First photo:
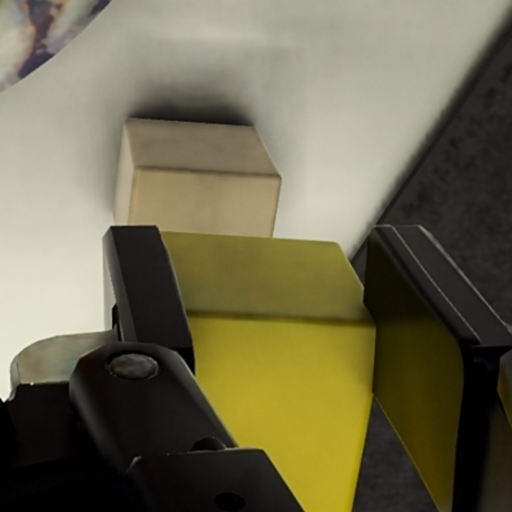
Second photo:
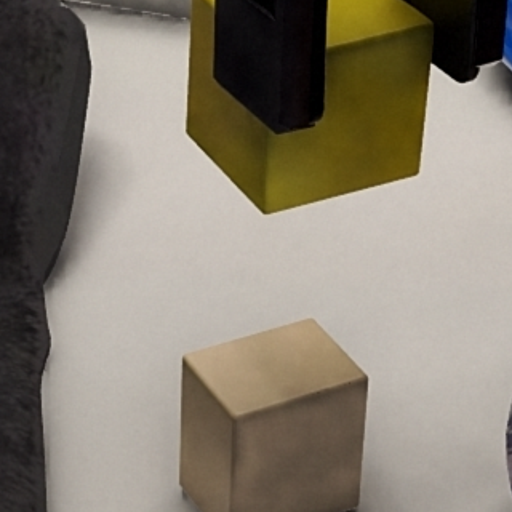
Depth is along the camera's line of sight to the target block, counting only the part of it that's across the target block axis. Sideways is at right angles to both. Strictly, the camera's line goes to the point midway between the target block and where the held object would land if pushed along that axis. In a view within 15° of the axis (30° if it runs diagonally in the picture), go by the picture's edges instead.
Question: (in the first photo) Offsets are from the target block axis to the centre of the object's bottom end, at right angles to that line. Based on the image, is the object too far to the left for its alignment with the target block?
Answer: Yes
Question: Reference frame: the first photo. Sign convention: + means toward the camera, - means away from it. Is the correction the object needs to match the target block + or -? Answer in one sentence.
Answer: The correction is -.
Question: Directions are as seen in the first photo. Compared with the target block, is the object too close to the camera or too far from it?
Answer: Too close
